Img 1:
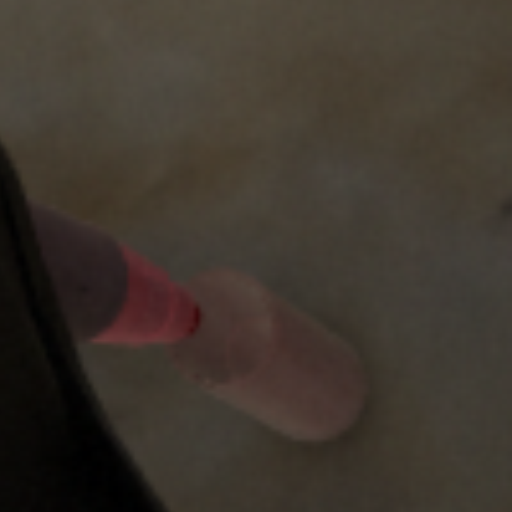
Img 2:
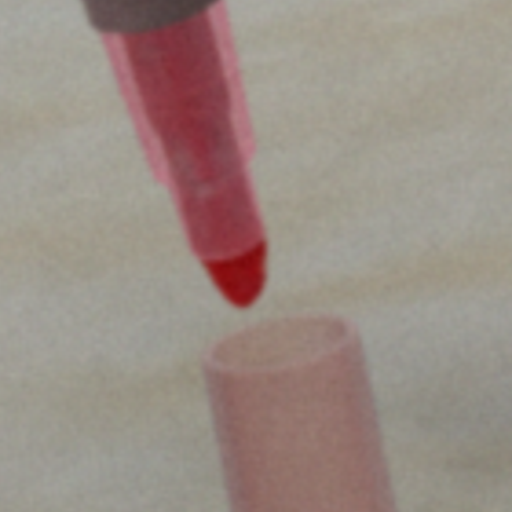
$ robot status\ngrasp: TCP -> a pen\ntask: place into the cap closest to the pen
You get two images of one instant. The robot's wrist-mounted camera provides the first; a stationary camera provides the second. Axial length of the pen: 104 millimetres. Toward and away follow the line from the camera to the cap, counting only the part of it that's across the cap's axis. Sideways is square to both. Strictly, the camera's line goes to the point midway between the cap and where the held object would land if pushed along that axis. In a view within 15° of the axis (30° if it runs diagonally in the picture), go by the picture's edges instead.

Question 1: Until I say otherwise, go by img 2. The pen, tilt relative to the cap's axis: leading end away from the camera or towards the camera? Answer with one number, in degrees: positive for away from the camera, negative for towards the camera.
6
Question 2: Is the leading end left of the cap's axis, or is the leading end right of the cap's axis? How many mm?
left, 1.9 mm
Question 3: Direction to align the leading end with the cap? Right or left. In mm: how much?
right, 1.9 mm
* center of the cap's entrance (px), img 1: [219, 328]
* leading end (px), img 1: [190, 319]
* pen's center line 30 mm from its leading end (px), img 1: [55, 277]
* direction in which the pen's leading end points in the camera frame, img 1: [0.51, 0.32, 0.80]
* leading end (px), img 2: [247, 306]
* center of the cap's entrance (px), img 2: [279, 342]
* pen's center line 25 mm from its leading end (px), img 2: [163, 17]
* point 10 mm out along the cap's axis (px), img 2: [255, 222]
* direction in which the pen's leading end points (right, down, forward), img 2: [0.24, 0.88, 0.41]
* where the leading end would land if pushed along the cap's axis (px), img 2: [256, 350]
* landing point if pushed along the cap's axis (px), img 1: [200, 326]
